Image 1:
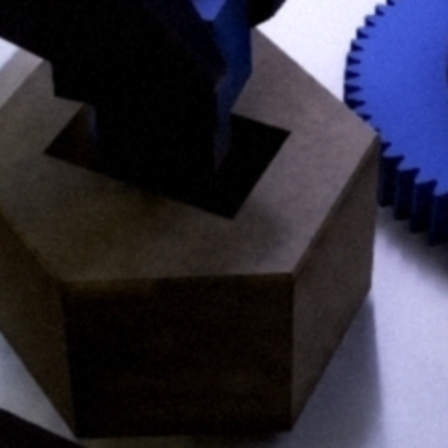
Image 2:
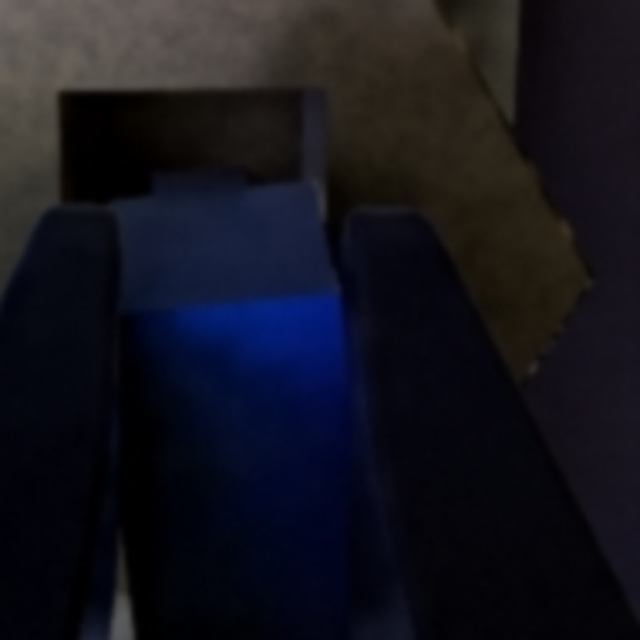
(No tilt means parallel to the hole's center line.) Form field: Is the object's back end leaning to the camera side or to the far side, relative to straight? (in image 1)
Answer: The back end leans 2° to the far side.

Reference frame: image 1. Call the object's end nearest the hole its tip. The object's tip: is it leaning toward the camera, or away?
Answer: toward

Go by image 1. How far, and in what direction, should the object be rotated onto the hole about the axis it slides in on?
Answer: 6 degrees clockwise

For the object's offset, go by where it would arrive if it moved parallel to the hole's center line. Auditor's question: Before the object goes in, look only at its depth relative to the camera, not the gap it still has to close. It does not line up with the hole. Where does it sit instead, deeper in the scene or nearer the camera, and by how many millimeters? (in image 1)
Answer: Nearer the camera, 2 mm

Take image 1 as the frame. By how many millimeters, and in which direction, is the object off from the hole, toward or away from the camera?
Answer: 2 mm toward the camera

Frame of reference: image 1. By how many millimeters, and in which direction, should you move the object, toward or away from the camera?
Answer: 2 mm away from the camera

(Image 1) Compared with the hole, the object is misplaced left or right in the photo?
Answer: Left

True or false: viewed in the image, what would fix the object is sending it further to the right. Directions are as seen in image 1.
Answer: True
